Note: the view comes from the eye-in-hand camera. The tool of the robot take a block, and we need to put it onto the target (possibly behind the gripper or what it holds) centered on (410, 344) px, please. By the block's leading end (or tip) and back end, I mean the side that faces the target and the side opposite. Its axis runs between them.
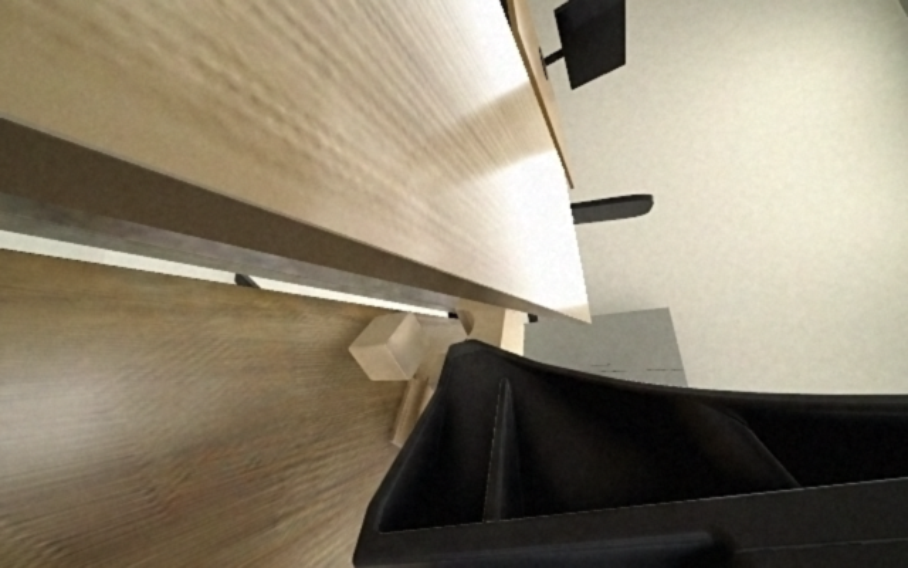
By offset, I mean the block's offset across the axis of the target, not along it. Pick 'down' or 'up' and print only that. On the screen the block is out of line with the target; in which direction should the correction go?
up
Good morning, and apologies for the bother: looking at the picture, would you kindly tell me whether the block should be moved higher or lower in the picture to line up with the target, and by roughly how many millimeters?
Higher, by 6 mm
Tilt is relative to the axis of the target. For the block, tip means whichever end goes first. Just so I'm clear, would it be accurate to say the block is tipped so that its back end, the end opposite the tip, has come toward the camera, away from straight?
No
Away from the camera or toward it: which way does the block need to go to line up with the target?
away
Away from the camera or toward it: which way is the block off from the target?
toward
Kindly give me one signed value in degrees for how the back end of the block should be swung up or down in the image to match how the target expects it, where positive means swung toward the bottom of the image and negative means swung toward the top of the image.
+3°
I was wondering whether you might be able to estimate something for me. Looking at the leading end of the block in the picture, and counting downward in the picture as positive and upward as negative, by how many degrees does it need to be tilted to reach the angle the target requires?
-3°
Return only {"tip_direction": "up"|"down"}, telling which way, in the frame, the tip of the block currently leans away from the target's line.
{"tip_direction": "down"}
